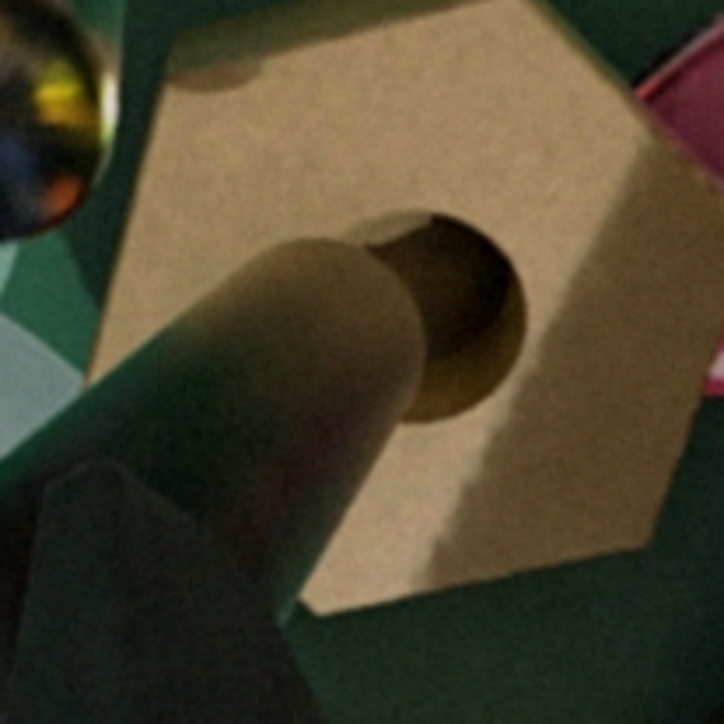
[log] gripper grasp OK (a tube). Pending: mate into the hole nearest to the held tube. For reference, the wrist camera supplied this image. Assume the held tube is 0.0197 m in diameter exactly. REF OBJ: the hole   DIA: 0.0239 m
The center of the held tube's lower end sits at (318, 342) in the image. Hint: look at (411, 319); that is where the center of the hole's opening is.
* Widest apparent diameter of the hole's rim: 231 px
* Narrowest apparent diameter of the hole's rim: 213 px
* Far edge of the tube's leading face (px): (324, 447)
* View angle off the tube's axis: 17 degrees
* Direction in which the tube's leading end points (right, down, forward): [0.29, -0.14, 0.95]
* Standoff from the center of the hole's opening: 26.8 mm
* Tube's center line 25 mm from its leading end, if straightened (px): (320, 454)
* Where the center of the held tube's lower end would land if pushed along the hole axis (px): (316, 250)
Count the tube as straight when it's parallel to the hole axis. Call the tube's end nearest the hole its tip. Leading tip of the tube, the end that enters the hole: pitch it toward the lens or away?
Toward the lens
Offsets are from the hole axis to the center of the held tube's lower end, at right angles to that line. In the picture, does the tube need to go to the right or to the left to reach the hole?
It needs to go to the right.
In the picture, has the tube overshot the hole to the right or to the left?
It has overshot to the left.
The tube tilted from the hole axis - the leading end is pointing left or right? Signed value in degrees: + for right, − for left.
+10
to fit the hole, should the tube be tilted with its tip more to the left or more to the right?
left
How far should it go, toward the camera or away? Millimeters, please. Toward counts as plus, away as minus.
-8.4 mm
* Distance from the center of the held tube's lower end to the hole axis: 12.4 mm
